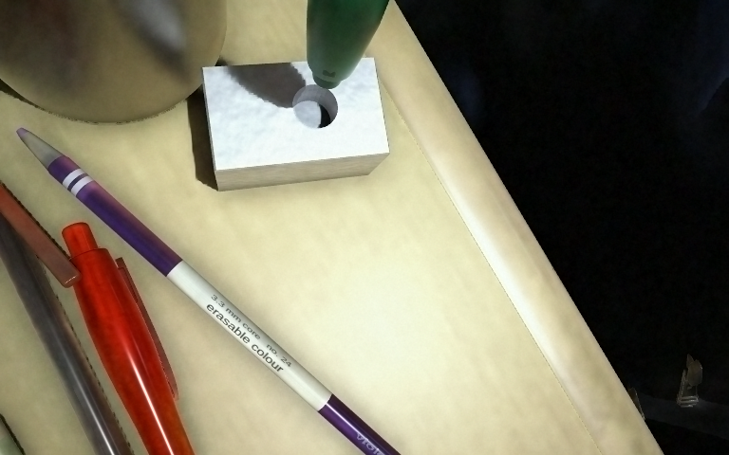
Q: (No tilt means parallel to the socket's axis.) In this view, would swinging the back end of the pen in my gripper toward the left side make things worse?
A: Yes
